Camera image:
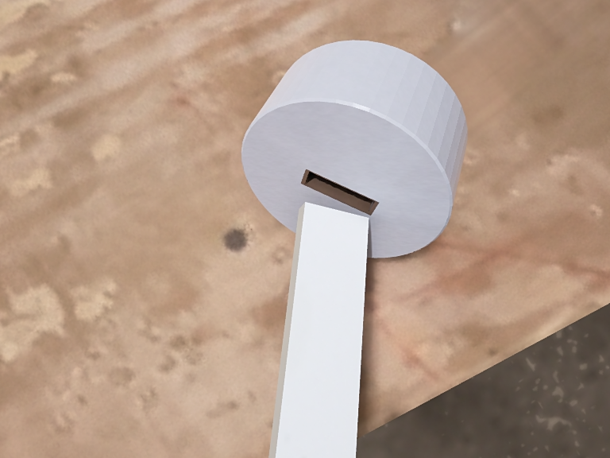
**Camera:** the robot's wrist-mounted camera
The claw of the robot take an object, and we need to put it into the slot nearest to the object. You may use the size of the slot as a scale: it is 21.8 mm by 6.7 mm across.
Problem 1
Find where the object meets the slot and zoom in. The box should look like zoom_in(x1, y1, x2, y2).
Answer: zoom_in(80, 90, 440, 450)
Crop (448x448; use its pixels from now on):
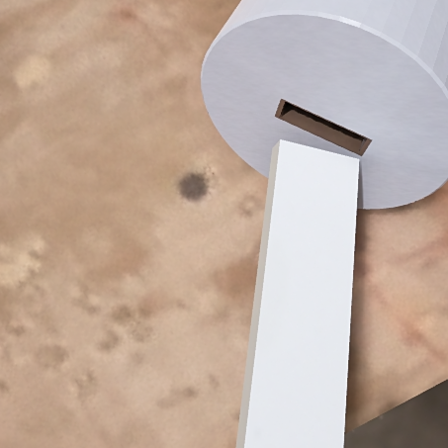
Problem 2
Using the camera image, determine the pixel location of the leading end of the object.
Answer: (315, 153)
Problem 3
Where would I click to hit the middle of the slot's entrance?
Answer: (322, 128)
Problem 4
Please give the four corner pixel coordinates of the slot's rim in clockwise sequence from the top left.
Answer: (285, 101), (367, 138), (357, 153), (279, 117)
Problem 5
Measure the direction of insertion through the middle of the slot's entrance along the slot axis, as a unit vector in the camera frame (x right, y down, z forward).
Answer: [0.36, -0.76, 0.55]
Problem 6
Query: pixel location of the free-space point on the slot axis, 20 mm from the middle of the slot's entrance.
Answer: (294, 190)
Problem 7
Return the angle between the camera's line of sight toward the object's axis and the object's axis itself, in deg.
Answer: 66 degrees
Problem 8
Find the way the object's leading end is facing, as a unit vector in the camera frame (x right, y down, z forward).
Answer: [0.11, -0.92, 0.37]
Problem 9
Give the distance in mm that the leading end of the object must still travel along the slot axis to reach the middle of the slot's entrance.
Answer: 4.7 mm
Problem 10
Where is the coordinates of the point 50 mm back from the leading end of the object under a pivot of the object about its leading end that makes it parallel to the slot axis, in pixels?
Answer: (234, 340)
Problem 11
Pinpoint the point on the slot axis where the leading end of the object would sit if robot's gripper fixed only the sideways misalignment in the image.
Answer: (316, 141)
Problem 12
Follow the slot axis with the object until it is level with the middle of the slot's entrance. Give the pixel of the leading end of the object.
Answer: (321, 140)
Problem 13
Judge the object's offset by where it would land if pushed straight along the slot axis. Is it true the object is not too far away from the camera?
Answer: No
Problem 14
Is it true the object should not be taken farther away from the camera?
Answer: Yes
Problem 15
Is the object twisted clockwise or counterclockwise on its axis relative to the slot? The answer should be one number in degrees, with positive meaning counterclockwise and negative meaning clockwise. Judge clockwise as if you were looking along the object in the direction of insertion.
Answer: -10
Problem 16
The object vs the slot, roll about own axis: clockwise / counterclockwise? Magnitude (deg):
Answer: Clockwise, 10 degrees
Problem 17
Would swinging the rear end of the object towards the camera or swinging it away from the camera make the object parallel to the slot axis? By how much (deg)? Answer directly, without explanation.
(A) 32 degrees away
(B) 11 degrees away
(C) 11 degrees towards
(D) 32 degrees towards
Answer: C
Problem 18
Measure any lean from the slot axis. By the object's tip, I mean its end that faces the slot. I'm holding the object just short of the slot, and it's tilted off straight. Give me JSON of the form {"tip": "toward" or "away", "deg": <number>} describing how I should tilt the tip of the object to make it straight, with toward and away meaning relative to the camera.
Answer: {"tip": "away", "deg": 11}
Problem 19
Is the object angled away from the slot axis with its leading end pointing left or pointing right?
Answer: Left
